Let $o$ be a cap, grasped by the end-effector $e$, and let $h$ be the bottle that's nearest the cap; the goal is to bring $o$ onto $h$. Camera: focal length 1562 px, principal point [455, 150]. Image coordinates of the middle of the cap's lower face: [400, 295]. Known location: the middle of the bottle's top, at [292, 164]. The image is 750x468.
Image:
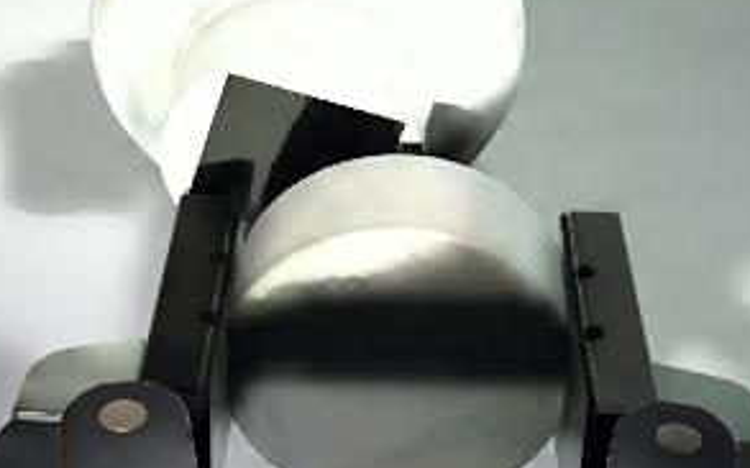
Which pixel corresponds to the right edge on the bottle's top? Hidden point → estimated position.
[425, 175]
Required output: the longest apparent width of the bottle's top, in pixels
266 px
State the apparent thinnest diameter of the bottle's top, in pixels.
206 px
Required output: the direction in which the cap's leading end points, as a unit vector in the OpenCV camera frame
[-0.01, -0.52, 0.86]
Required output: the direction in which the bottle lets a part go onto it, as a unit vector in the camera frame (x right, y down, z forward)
[0.00, -0.61, 0.79]
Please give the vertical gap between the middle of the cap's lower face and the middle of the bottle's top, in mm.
7.0 mm
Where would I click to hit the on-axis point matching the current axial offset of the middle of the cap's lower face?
[287, 203]
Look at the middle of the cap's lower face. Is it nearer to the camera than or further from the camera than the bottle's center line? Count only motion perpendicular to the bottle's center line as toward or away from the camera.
further
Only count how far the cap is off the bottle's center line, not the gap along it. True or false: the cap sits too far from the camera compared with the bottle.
True
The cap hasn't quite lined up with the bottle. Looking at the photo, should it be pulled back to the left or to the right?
It should be pulled back to the left.
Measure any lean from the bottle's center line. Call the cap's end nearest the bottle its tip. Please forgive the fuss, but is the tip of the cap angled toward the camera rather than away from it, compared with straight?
No
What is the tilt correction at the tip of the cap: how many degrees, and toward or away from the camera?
7° toward the camera
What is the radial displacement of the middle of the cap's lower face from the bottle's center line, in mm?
18.9 mm
